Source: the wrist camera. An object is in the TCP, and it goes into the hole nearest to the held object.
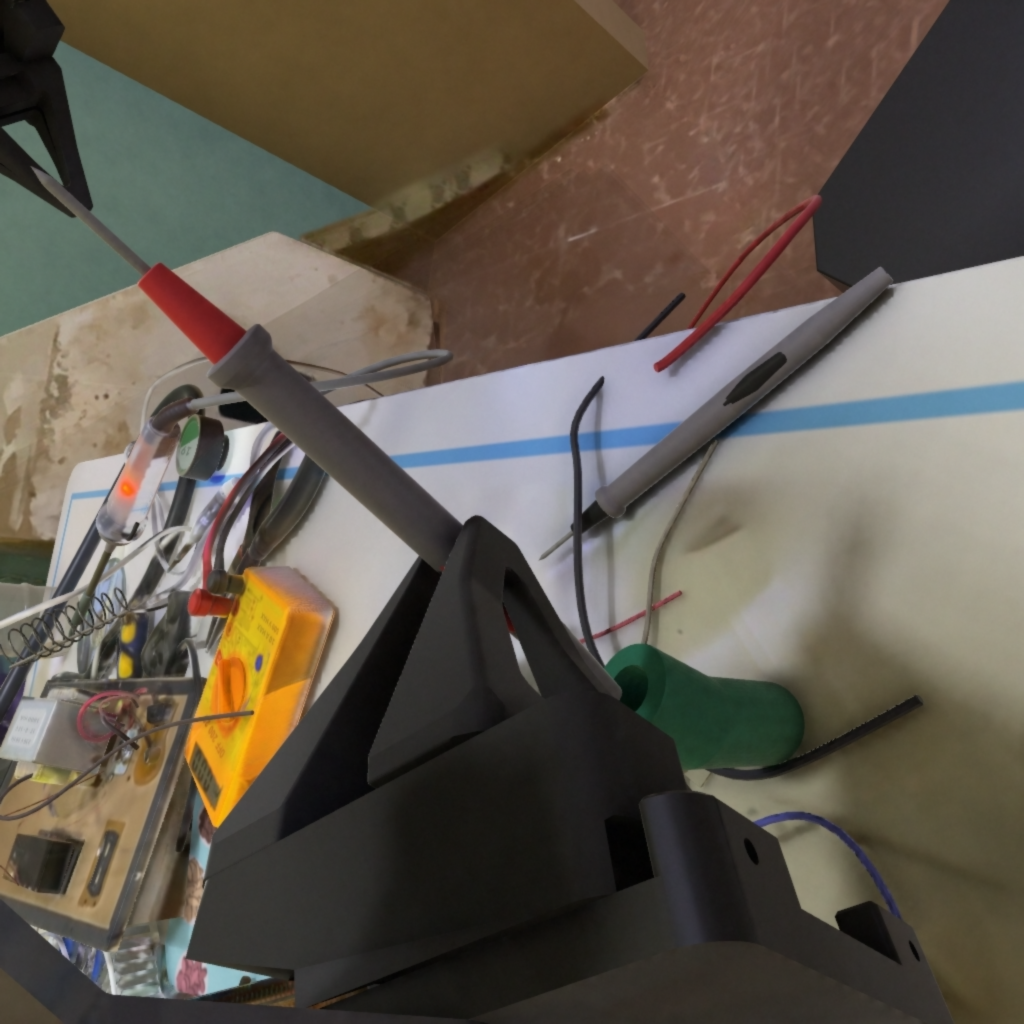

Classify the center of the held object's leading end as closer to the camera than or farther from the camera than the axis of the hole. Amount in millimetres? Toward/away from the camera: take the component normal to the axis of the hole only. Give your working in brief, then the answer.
Leading end at (612, 696), hole at (627, 690)
Gap along the axis ≈ 7.4 mm
Pushed straight in, it lands at (633, 706)
Its miss has a component of 11.5 px closer to the camera
Scale that way ≈ 2.65 px/mm
Offset = 11.5 / 2.65 = 4.3 mm
Answer: Closer, 4.3 mm
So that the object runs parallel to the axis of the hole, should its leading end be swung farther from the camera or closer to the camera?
Closer
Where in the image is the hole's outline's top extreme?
(638, 665)
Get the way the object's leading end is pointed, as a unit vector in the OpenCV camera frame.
[0.63, 0.63, 0.45]
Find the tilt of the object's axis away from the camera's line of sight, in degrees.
49°
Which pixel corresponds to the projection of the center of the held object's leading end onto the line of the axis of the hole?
(607, 680)
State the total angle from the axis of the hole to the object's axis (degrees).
13°
